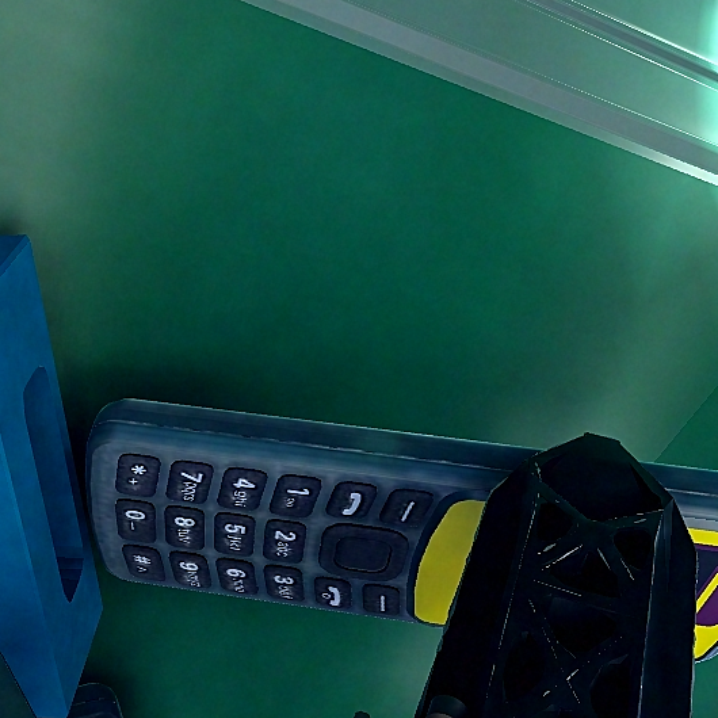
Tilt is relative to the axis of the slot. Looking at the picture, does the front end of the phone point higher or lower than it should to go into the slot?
higher
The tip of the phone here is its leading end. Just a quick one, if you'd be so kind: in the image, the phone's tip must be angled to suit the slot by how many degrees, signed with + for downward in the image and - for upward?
+6.6°
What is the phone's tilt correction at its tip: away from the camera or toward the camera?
The tip needs 4.6° away from the camera.
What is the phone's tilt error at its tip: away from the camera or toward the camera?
The tip is off by 4.6° toward the camera.
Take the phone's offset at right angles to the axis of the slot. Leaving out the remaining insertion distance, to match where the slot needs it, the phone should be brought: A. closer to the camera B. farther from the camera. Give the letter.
A
